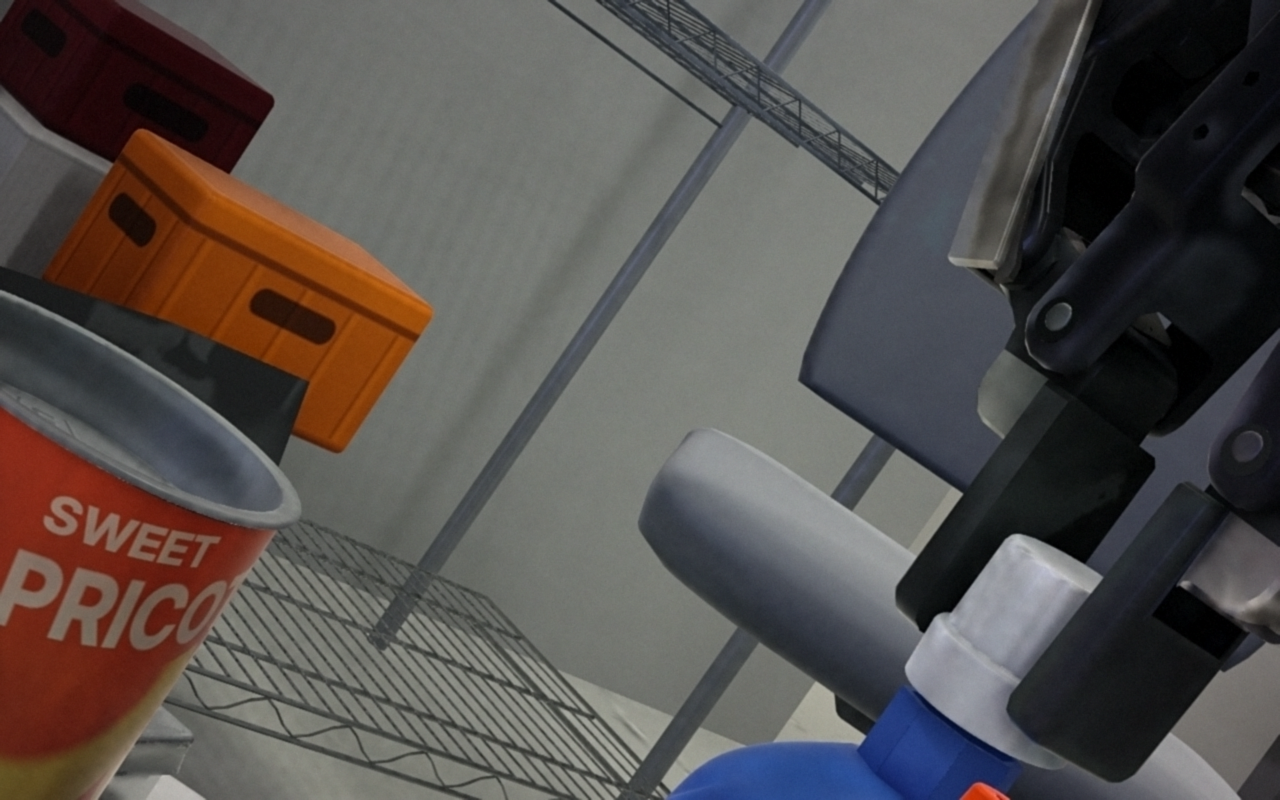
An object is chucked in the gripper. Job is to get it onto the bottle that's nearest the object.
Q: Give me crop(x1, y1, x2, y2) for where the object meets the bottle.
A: crop(890, 490, 1200, 800)
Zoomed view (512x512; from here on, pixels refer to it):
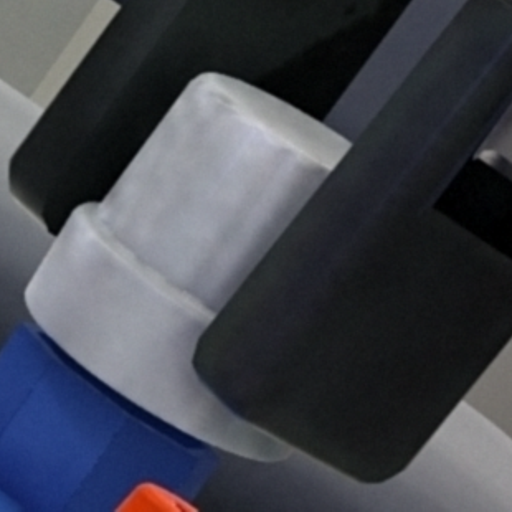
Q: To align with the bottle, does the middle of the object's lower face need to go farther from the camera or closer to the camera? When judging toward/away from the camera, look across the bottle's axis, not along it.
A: Farther
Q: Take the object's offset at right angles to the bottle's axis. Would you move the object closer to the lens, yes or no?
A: No
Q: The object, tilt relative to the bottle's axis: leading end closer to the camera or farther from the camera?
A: Farther
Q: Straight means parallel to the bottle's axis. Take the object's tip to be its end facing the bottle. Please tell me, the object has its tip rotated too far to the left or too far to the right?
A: Too far to the right.
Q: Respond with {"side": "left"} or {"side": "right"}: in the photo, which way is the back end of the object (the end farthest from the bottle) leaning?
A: {"side": "left"}
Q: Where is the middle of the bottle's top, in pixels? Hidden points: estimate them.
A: (121,389)
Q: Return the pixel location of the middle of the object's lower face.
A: (153,375)
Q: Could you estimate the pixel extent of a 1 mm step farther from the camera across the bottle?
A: 1.6
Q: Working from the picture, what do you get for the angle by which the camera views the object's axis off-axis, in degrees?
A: 76°
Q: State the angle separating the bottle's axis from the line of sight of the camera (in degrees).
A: 83°
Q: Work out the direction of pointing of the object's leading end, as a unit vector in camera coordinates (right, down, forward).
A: [-0.48, 0.86, 0.19]
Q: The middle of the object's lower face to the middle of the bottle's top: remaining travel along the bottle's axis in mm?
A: 2.9 mm
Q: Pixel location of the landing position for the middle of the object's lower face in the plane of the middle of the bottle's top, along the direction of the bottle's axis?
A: (133,403)
